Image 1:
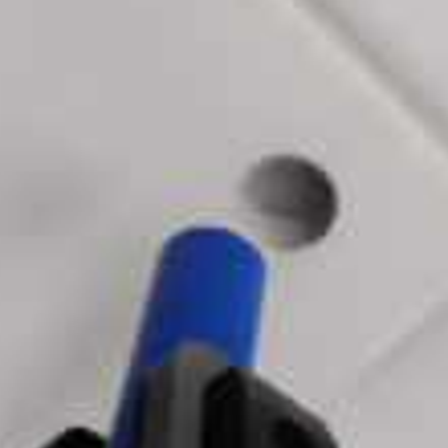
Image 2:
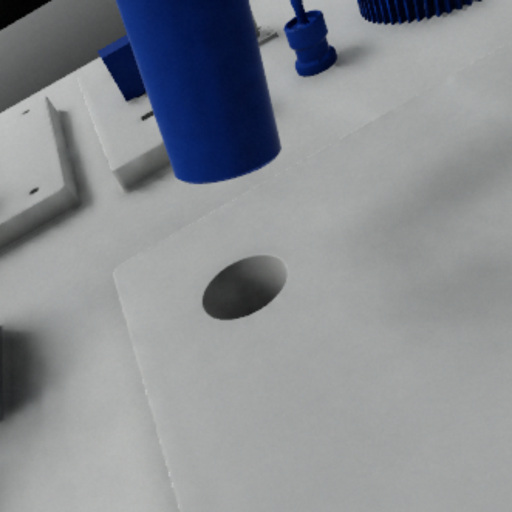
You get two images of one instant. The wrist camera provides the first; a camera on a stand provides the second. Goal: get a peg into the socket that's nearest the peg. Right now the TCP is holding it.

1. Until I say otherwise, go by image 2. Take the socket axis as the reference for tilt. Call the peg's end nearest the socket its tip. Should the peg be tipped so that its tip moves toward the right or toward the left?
Its tip should move toward the right.
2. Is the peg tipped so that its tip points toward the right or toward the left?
Its tip points toward the left.
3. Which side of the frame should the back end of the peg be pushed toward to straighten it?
Left
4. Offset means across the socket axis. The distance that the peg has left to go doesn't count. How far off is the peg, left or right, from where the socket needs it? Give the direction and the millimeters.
7.1 mm right
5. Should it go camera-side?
No.
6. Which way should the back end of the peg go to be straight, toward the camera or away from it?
Toward the camera, by 8°.
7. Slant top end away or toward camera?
toward
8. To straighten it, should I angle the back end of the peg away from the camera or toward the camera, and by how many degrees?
Toward the camera, 8 degrees
